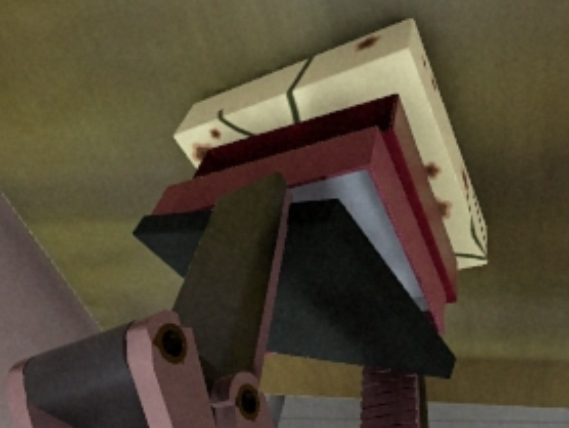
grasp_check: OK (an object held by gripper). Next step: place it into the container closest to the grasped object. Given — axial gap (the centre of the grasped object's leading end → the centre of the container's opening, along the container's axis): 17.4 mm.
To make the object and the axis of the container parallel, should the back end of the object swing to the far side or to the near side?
Near side

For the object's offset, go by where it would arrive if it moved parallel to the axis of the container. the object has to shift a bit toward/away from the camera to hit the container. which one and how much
away, 17.3 mm

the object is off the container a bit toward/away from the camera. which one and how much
toward, 17.3 mm

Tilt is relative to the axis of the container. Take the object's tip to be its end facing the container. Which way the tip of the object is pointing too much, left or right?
It points too much to the right.

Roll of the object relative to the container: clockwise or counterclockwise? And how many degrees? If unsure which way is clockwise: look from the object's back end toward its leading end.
5° counterclockwise

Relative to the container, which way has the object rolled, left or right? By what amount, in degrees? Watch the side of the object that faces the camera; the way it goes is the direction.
5° left

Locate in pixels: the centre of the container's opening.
(300, 280)

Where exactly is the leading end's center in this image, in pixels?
(299, 285)

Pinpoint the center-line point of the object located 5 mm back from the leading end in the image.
(293, 298)

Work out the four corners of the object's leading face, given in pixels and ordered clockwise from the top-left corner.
(143, 214), (339, 196), (457, 357), (276, 335)

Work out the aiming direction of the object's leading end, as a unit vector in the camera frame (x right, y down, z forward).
[0.38, -0.81, 0.45]

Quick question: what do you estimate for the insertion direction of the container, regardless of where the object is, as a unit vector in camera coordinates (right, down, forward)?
[0.17, -0.71, 0.68]

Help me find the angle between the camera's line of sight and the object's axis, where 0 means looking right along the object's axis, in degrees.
66

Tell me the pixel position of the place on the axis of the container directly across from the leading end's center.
(290, 317)

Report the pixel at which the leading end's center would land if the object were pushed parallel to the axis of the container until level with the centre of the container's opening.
(309, 248)

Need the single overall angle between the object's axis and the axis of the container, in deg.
19
